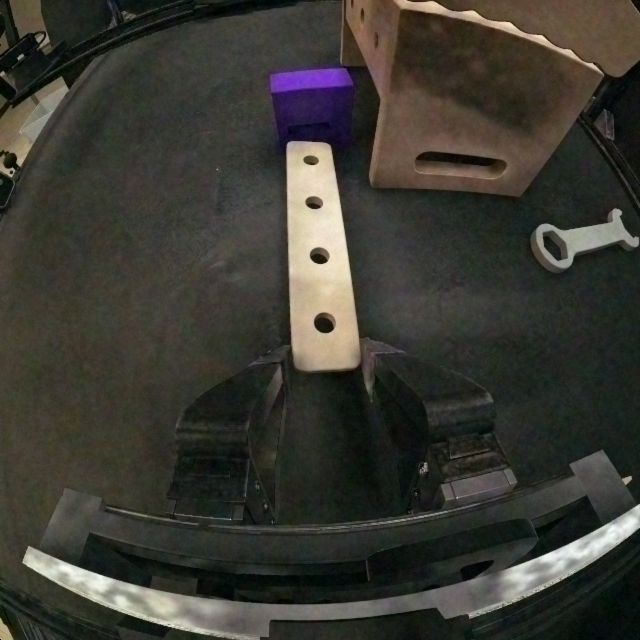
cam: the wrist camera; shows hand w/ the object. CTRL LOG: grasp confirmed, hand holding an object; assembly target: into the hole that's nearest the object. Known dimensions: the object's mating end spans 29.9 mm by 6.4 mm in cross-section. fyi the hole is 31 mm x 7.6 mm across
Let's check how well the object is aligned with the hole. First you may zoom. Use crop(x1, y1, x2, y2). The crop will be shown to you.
crop(180, 90, 410, 320)
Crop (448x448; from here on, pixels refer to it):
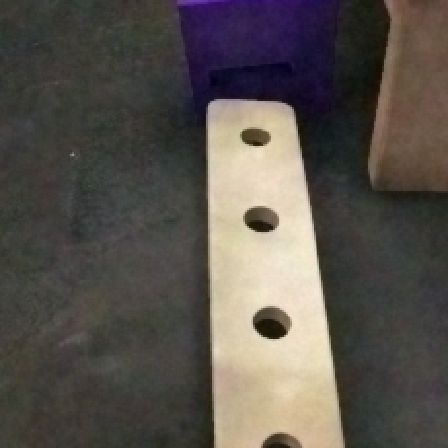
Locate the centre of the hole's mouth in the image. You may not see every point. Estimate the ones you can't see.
[251, 73]
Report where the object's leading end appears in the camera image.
[249, 105]
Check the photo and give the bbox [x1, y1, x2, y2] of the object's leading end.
[210, 97, 288, 114]
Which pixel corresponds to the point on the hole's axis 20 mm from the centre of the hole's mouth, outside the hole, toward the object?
[258, 106]
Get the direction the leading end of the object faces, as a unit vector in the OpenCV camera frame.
[-0.07, -0.93, 0.35]
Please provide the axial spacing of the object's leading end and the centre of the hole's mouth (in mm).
15.2
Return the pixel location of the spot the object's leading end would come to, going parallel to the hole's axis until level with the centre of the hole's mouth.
[244, 81]
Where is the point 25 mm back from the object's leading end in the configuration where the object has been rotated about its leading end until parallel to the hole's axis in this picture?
[258, 152]
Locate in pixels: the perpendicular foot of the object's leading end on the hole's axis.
[257, 98]
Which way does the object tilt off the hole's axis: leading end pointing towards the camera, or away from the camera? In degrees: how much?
3 degrees away
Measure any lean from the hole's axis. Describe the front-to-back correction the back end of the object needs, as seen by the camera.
Leaning away from the camera
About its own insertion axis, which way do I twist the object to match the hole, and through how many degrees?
Counterclockwise, through 8 degrees.
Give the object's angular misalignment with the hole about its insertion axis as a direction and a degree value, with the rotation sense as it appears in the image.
clockwise 8 deg
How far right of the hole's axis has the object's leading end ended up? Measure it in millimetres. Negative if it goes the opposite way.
-3.1
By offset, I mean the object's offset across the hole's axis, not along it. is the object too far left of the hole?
yes
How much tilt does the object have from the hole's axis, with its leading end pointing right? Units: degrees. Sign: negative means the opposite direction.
3
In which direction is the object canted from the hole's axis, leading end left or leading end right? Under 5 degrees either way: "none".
none
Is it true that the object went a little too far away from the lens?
Yes
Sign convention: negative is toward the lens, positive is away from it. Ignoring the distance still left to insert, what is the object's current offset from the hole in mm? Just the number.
2.8
